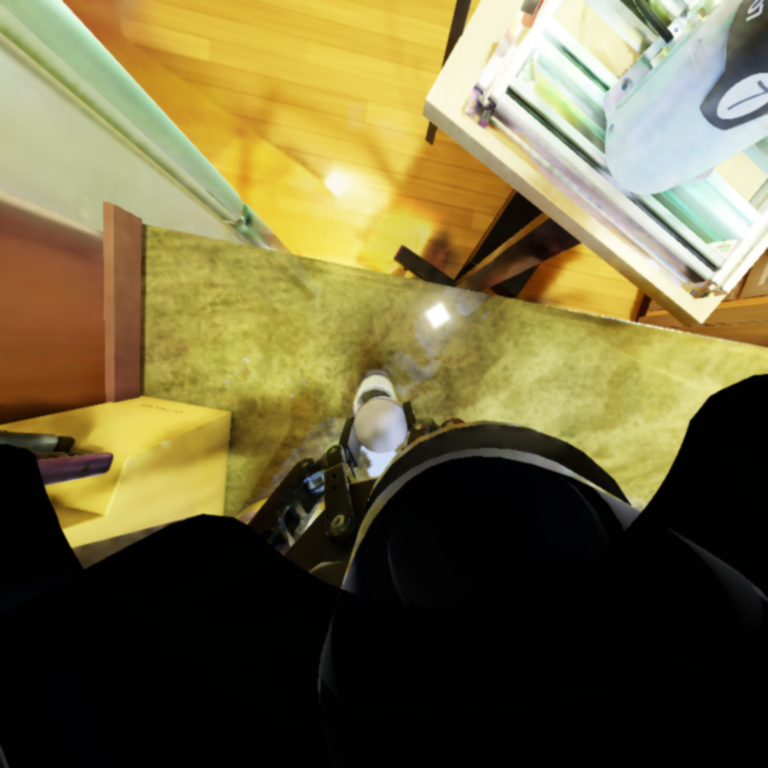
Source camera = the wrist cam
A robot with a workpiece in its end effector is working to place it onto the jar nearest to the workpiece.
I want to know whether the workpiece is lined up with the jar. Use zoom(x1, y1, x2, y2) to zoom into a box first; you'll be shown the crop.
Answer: zoom(340, 360, 450, 470)
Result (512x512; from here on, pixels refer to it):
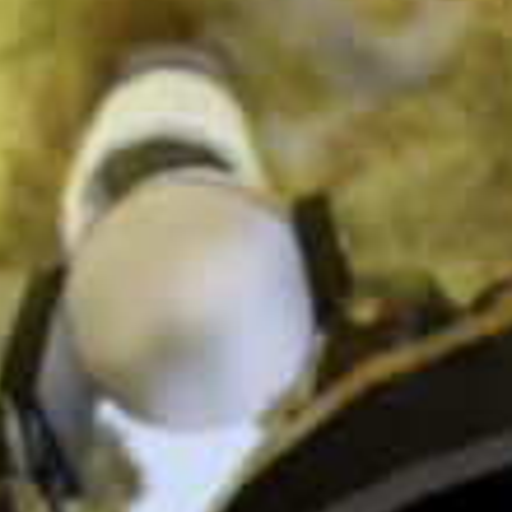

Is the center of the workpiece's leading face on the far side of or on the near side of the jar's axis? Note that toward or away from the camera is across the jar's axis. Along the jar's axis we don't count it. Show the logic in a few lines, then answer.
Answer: Leading end at [198, 291], jar at [163, 228]
Gap along the axis ≈ 13.2 mm
Pushed straight on, it lands at [196, 269]
Its miss has a component of 41.1 px to the far side
Scale that way ≈ 5.02 px/mm
Offset = 41.1 / 5.02 = 8.2 mm
Answer: Far side

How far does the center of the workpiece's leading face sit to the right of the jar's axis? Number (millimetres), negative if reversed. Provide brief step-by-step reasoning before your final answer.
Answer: Leading end at [198, 291], jar at [163, 228]
Gap along the axis ≈ 13.2 mm
Pushed straight on, it lands at [196, 269]
Its miss has a component of 33.2 px right
Scale that way ≈ 5.2 px/mm
Offset = 33.2 / 5.2 = 6.4 mm
Answer: 6.4

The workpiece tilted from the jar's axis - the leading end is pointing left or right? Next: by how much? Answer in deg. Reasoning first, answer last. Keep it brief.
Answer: Leading end at [198, 291]
10 mm back along its center line: [189, 303]
If it were straight, that would be at [199, 311]
The difference has a component of 9.6 px left
At about 5.84 px/mm, that's 9.6 / 5.84 = 1.6 mm
Its back end leans asin(1.6 / 10) = 9° that way, so its leading end points right
Answer: 9 degrees right

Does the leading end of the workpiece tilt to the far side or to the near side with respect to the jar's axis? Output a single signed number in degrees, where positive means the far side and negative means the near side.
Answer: 8

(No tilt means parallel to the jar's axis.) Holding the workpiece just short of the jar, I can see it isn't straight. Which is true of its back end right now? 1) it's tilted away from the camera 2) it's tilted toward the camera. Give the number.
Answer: 2
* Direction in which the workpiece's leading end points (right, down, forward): [0.14, -0.02, 0.99]
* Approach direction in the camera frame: [-0.03, -0.16, 0.99]
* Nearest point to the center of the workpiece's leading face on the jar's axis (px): [162, 248]
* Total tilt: 12 degrees
